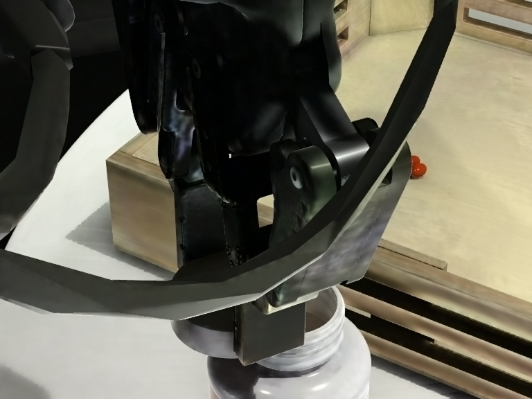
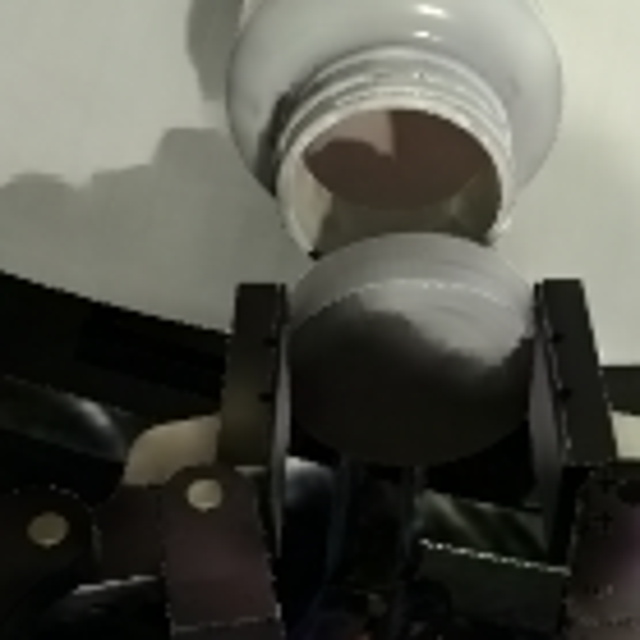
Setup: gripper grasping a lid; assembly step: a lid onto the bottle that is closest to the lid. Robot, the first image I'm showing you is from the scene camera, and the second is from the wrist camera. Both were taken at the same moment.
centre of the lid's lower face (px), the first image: (232, 314)
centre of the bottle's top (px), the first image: (289, 301)
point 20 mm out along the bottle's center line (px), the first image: (290, 254)
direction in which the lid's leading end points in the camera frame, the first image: [0.00, 0.80, 0.60]
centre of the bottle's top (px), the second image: (394, 197)
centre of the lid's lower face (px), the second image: (410, 331)
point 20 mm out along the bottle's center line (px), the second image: (394, 285)
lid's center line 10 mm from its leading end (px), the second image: (411, 376)
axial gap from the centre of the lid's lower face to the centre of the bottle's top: 5.3 mm
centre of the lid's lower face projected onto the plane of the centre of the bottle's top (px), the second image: (410, 308)
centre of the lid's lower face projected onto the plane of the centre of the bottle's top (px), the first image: (232, 326)

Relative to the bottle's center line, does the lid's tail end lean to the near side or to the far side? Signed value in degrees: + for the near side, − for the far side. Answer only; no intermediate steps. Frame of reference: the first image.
0

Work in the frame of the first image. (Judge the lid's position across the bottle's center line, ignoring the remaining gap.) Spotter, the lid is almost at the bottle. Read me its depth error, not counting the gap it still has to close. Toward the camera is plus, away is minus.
+12.1 mm

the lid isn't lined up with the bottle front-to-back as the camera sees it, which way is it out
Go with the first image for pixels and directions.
forward, toward the camera
